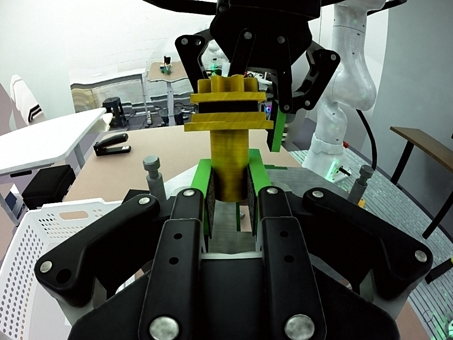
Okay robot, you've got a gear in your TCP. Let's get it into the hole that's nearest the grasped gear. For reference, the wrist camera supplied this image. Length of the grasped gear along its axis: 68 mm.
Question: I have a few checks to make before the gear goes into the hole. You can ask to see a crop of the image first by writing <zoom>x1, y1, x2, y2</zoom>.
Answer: <zoom>100, 50, 370, 320</zoom>
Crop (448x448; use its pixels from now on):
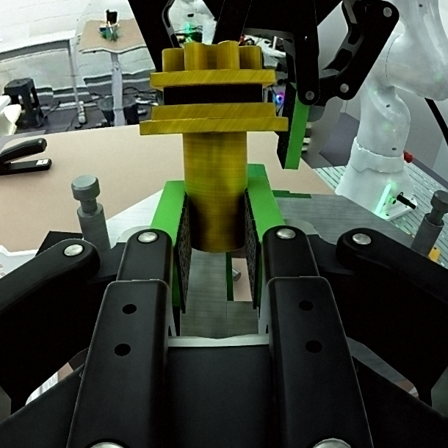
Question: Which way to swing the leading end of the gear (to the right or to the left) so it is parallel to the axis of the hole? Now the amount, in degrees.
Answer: left, 7°
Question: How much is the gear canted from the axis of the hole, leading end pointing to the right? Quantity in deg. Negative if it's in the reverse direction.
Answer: +7
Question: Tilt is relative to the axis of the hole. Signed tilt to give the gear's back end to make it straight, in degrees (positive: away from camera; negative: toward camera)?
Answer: -18°
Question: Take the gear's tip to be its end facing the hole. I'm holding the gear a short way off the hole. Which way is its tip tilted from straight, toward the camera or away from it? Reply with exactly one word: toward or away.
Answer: toward
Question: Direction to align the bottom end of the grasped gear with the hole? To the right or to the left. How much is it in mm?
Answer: right, 22 mm
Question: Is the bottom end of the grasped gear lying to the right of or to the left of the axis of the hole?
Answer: left
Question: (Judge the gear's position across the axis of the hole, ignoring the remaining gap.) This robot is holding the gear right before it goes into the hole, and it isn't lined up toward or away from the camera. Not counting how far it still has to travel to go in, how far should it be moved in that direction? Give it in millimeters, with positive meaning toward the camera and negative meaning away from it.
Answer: -4 mm
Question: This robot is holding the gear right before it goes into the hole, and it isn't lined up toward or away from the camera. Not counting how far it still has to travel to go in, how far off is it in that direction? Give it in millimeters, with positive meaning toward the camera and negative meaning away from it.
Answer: +4 mm
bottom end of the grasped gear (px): (217, 240)
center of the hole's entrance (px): (270, 265)
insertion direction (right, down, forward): [-0.03, 0.83, 0.55]
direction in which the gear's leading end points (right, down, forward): [0.03, 0.96, 0.26]
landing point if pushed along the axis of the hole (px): (216, 266)
